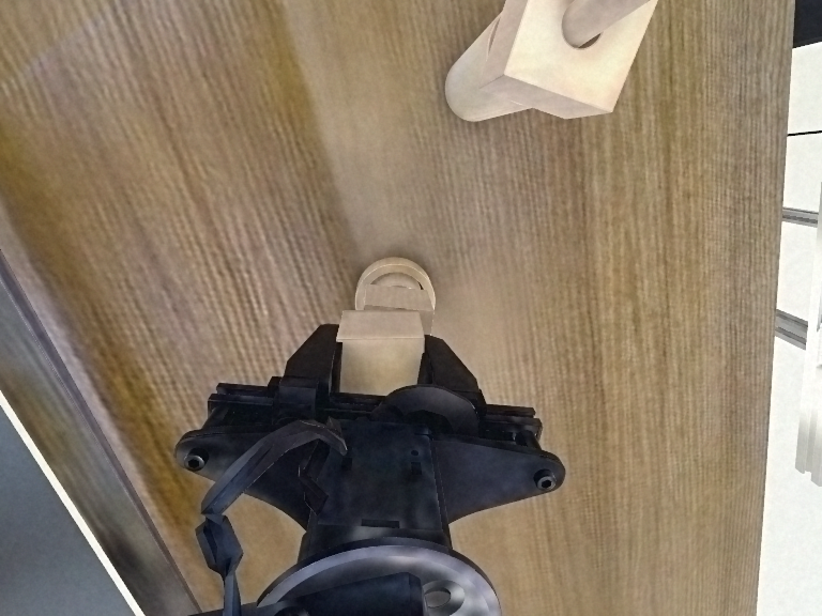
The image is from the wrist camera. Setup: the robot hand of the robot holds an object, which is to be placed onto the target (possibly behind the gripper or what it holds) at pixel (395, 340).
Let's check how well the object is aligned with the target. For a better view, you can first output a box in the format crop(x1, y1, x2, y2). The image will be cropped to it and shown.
crop(320, 260, 500, 440)
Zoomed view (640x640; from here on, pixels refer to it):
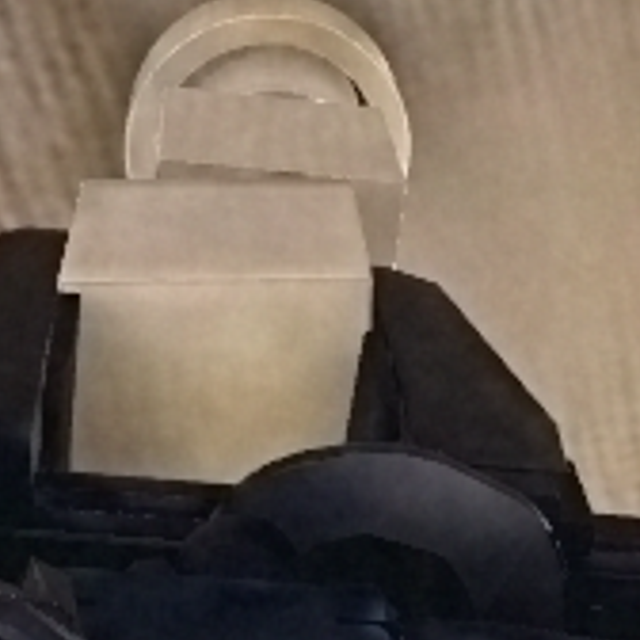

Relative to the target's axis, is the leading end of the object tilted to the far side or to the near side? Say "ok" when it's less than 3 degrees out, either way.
ok

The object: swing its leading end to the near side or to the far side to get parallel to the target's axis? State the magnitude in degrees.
0 degrees

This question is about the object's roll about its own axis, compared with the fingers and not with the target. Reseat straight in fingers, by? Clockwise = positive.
+6°

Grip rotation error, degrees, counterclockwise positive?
+6°

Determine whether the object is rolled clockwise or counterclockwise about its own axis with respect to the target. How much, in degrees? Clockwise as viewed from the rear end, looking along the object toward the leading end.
6 degrees counterclockwise

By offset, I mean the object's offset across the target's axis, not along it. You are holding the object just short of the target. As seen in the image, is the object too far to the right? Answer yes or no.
No

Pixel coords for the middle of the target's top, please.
(269, 285)

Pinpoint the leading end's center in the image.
(218, 293)

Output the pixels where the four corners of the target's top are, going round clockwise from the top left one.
(155, 157), (409, 180), (375, 405), (134, 387)

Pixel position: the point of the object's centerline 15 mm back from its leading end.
(218, 349)

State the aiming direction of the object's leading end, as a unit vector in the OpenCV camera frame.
[-0.06, -0.33, 0.94]

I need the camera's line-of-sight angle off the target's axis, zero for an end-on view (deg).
24

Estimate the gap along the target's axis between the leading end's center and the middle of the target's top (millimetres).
2.3

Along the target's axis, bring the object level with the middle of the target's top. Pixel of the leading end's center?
(218, 285)
